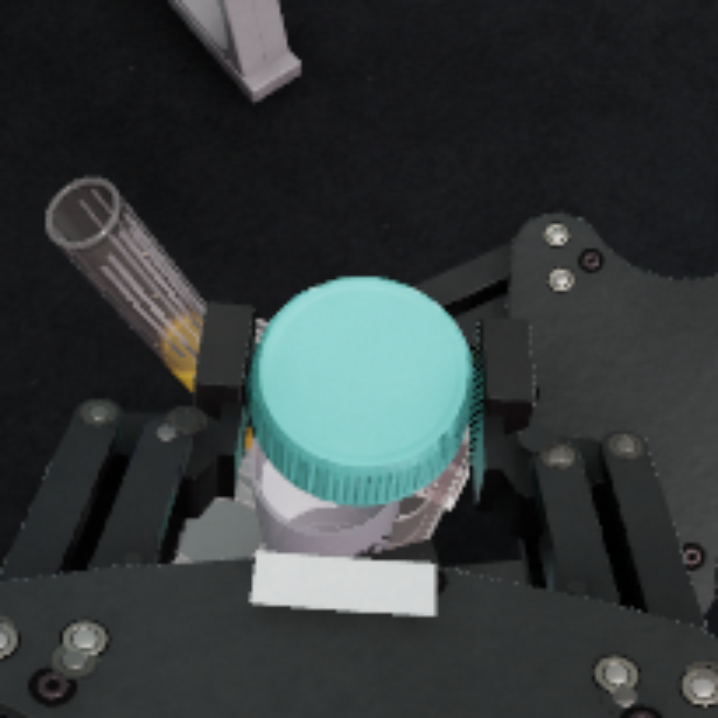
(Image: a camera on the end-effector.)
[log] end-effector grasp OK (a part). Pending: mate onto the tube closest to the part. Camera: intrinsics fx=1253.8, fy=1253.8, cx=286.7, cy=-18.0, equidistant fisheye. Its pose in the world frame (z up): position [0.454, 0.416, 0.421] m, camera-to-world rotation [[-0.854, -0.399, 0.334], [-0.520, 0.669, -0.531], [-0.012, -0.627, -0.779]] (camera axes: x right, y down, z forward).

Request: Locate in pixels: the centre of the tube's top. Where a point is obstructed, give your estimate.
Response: (328, 461)
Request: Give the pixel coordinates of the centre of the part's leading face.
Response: (359, 404)
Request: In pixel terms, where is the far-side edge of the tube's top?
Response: (336, 387)
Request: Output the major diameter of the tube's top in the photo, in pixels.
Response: 160
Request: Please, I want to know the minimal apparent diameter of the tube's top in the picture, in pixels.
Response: 148
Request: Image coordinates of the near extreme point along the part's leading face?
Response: (350, 506)
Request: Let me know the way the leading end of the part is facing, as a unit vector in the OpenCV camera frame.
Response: [0.00, 0.66, 0.75]
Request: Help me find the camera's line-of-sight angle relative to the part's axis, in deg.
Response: 22
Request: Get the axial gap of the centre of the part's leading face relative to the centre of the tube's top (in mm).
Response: 27.1
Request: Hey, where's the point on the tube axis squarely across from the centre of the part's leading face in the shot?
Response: (332, 411)
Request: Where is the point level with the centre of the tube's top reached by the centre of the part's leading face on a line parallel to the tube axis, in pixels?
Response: (353, 455)
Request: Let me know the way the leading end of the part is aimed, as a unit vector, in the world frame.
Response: [-0.02, 0.04, -1.00]
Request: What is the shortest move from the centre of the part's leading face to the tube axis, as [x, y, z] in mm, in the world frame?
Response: [3.1, 3.2, 0.0]
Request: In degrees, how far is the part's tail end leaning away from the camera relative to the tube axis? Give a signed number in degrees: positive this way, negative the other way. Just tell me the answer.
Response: 3
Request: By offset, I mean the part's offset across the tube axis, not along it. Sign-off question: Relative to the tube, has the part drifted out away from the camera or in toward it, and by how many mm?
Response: Out away from the camera, 1.5 mm
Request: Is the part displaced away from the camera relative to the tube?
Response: Yes
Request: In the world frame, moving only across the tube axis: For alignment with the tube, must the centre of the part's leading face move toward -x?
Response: No
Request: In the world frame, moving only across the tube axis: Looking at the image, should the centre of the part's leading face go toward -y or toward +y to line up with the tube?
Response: +y
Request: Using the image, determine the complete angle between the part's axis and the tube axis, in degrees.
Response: 3
